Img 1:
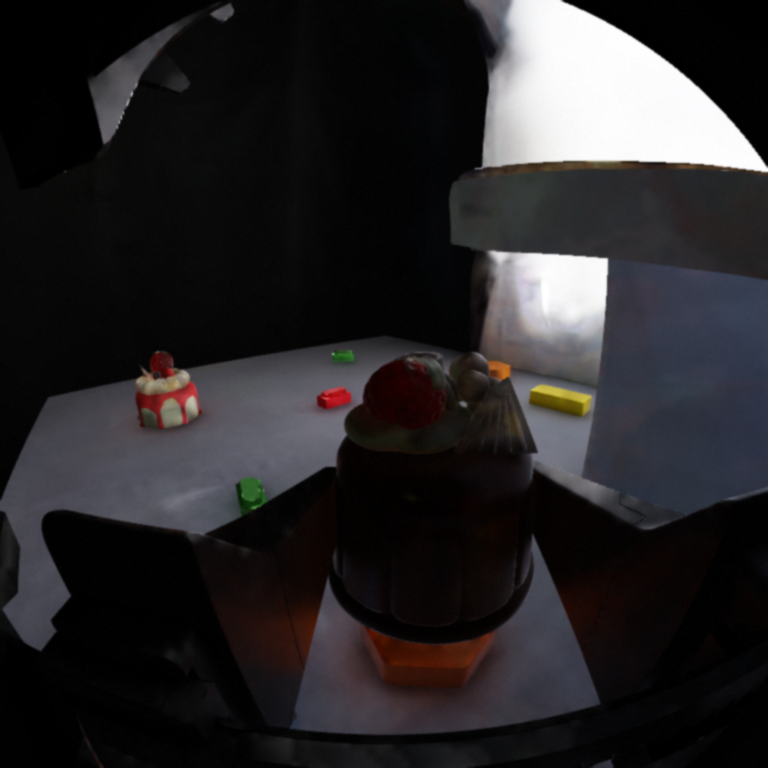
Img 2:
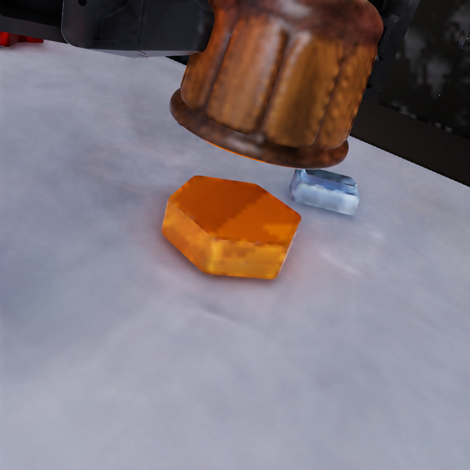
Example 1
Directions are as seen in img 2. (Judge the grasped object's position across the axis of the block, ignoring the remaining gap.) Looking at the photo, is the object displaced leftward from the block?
Yes
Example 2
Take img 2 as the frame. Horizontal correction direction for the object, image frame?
right
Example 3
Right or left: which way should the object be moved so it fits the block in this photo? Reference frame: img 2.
right
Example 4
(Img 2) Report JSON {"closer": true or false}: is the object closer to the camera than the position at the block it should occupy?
{"closer": false}
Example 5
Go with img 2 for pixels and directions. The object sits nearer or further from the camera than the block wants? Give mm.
Further, 3.5 mm.
